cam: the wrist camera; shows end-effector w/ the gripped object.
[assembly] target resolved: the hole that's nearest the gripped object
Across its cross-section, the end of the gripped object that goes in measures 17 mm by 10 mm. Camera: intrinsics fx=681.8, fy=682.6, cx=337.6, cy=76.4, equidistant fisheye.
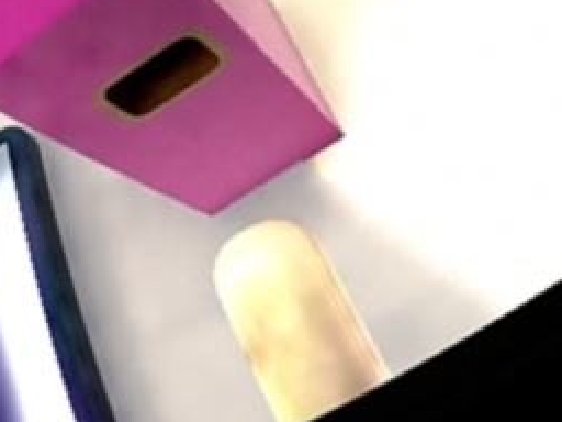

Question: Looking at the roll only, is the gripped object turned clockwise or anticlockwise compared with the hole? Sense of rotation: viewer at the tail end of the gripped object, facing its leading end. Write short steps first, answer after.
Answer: Across its leading end, its midline runs from (223, 249) to (284, 215)
Matched to the hole, that would run from (225, 249) to (283, 214)
So it's rolled about 5° clockwise
So: Clockwise
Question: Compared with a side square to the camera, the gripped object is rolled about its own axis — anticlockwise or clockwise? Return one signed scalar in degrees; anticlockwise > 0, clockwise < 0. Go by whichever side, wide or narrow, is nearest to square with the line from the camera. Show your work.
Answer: Across its leading end, its midline runs from (223, 249) to (284, 215)
Square to the camera, that would run from (221, 246) to (286, 217)
So it's rolled about 13° anticlockwise
So: +13
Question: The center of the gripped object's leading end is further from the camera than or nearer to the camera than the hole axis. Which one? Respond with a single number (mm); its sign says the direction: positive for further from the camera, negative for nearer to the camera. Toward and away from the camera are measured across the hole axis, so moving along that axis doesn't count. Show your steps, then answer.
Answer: Leading end at (253, 232), hole at (162, 78)
Gap along the axis ≈ 29.3 mm
Pushed straight in, it lands at (192, 88)
Its miss has a component of 20.7 px further from the camera
Scale that way ≈ 3.37 px/mm
Offset = 20.7 / 3.37 = 6.1 mm
So: +6.1
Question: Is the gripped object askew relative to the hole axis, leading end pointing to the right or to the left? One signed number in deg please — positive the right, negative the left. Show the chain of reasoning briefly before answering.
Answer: Leading end at (253, 232)
20 mm back along its center line: (308, 346)
If it were straight, that would be at (307, 347)
The difference has a component of 1.4 px to the right
At about 6.87 px/mm, that's 1.4 / 6.87 = 0.2 mm
Its tail end leans asin(0.2 / 20) = 1° that way, so its leading end points to the left
So: -1
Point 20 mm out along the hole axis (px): (200, 177)
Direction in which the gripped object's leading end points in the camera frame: [-0.44, -0.74, 0.51]
